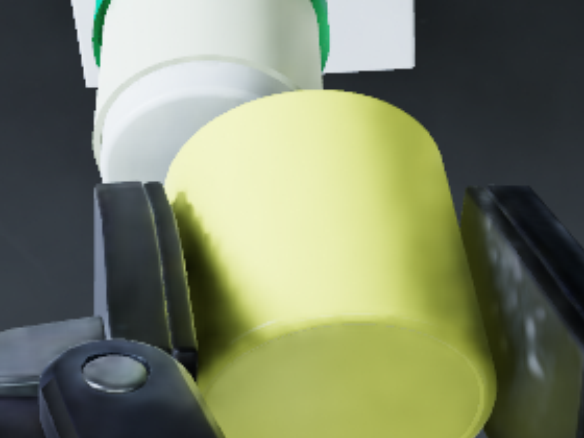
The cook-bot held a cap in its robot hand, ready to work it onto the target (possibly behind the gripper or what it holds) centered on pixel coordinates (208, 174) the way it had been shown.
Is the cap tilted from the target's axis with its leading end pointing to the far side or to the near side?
near side
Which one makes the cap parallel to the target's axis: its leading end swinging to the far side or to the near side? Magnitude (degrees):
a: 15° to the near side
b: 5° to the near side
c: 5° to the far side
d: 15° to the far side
c
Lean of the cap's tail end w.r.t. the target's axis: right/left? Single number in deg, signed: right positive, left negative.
+5
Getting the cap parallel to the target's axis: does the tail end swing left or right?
left
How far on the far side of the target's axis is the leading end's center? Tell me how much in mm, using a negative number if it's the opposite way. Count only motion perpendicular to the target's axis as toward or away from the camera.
-2.8
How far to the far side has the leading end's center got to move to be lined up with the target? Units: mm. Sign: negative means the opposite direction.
+2.8
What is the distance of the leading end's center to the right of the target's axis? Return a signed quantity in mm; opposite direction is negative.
+10.3
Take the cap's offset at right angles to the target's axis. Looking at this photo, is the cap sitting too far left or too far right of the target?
It's sitting too far right.
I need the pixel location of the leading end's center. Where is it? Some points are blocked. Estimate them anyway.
(302, 189)
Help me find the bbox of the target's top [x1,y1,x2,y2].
[99, 90, 319, 252]
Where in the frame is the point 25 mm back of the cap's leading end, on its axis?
(334, 377)
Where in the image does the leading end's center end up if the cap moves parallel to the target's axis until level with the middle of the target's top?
(300, 155)
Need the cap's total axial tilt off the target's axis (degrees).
7°
